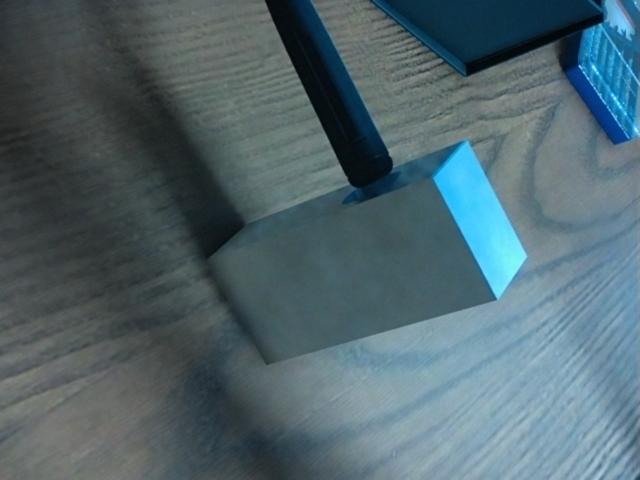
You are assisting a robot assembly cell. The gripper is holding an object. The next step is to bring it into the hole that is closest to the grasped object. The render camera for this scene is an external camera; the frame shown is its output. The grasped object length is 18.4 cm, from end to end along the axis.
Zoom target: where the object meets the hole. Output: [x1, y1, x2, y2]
[240, 10, 480, 250]
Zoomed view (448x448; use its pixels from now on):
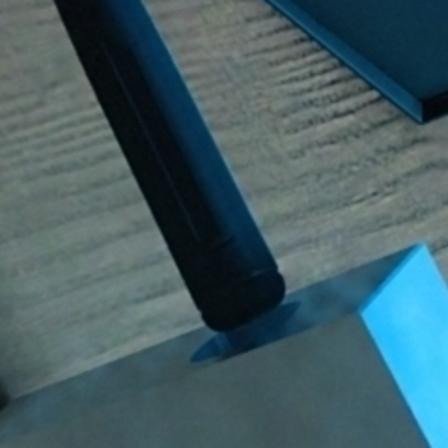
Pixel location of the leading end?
(253, 321)
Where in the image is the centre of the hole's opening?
(245, 331)
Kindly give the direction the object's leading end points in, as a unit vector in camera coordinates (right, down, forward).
[0.43, 0.89, -0.13]
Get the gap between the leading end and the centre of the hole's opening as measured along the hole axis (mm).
2.1 mm
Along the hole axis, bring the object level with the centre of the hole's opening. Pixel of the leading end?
(259, 331)
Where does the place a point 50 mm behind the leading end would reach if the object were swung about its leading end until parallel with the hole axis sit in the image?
(117, 70)
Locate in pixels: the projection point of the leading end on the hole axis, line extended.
(239, 321)
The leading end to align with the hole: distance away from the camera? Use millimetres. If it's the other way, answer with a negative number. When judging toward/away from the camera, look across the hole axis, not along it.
5.6
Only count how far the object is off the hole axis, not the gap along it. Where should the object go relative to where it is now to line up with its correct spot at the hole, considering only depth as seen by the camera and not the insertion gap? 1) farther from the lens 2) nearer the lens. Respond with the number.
1
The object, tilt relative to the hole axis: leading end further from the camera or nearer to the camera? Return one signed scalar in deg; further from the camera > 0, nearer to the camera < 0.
-21
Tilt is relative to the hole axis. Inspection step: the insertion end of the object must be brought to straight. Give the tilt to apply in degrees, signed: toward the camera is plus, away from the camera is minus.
-21°
